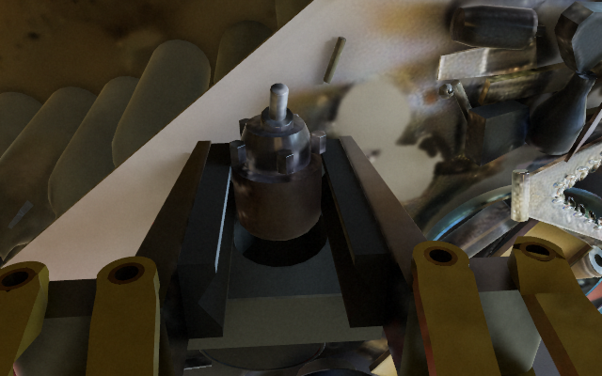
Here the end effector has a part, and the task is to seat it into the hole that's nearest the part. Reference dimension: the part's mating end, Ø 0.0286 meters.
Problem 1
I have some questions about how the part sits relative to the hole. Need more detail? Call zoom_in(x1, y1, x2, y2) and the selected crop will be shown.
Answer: zoom_in(130, 20, 410, 300)
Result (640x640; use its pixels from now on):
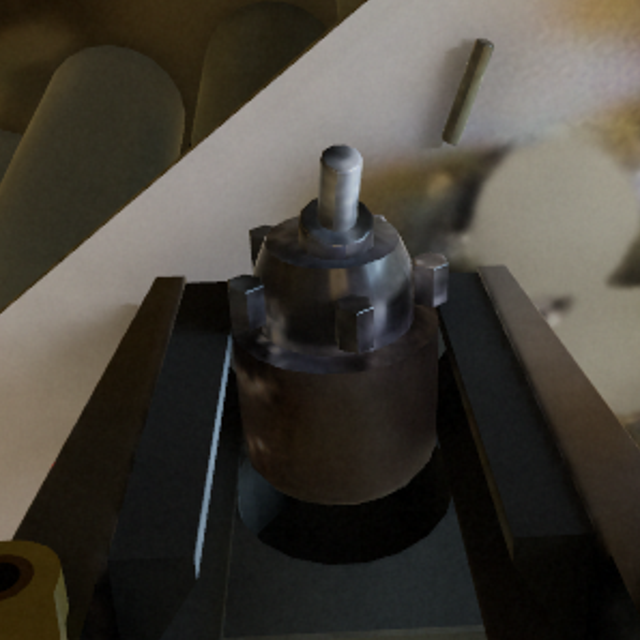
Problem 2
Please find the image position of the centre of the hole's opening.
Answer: [344, 481]
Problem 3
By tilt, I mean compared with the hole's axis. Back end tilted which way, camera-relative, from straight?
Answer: Away from the camera.
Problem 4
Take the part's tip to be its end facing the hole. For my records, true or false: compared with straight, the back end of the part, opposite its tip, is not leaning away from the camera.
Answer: False
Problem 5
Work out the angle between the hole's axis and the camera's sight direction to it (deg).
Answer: 46.4°
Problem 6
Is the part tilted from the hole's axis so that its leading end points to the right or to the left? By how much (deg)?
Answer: Left, 0.4°
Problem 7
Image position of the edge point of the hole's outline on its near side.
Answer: [348, 565]
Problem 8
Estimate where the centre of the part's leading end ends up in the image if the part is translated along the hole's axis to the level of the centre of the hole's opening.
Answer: [342, 481]
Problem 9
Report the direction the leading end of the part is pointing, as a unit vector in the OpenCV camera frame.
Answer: [0.01, 0.83, 0.55]
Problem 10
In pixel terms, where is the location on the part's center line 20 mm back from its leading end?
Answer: [336, 336]
